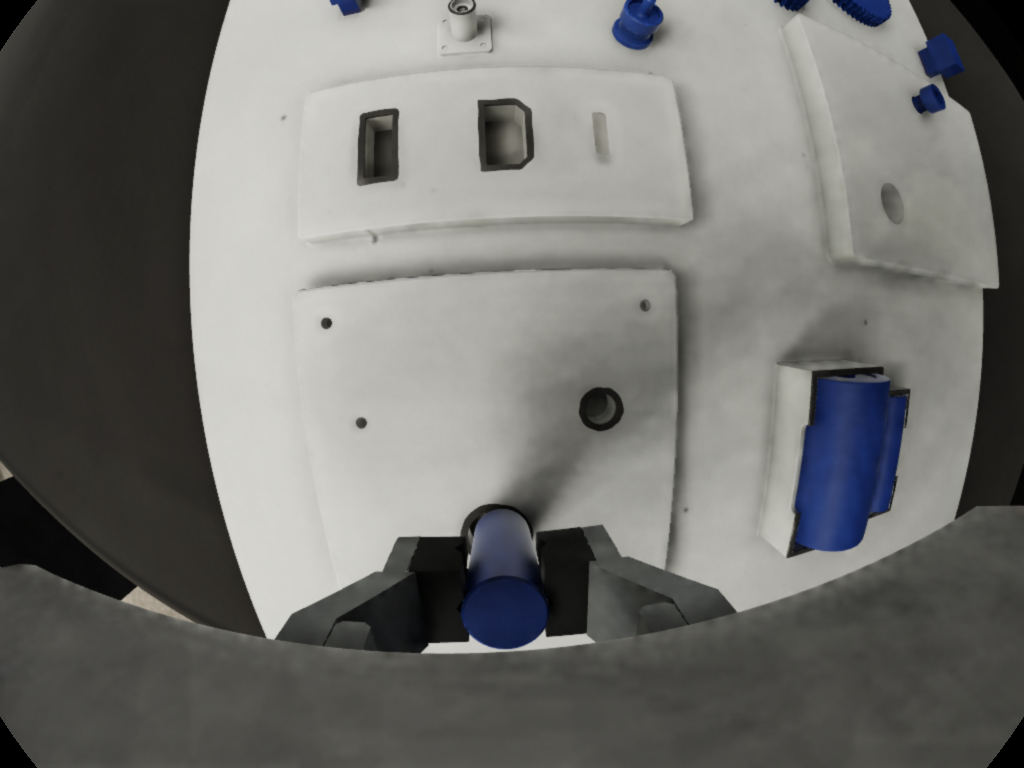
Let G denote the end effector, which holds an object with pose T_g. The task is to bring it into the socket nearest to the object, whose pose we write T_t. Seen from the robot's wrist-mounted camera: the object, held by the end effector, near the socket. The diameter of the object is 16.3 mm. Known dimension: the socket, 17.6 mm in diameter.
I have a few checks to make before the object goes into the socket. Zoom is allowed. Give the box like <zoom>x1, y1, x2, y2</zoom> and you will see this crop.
<zoom>370, 478, 660, 768</zoom>
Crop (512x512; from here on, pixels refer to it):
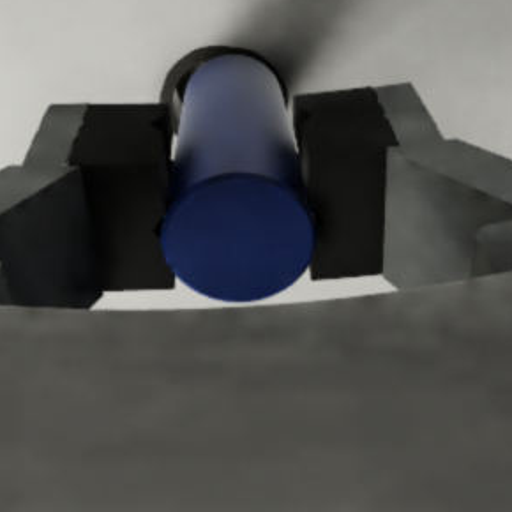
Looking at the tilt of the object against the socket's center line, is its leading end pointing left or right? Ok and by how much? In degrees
0 degrees
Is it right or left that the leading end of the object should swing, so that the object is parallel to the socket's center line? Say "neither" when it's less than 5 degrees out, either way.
neither
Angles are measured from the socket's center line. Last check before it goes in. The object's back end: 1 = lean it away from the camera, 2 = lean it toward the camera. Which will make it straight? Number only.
1
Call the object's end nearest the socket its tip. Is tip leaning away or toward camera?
away
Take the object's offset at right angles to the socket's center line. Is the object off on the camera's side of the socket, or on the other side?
the camera's side
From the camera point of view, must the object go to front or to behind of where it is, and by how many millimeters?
To behind, 2 mm
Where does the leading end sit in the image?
(233, 100)
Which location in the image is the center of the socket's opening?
(224, 103)
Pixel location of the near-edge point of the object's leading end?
(232, 53)
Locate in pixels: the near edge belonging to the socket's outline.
(223, 57)
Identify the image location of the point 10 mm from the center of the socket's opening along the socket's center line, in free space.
(225, 133)
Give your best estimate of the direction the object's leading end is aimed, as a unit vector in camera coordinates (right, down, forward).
[-0.04, 0.04, 1.00]
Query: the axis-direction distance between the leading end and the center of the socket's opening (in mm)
3 mm
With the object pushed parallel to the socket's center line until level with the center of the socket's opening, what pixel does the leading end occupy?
(232, 91)
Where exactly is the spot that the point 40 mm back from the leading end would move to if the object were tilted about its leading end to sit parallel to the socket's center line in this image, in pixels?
(239, 255)
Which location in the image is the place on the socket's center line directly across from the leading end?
(224, 111)
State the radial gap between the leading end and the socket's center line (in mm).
3 mm
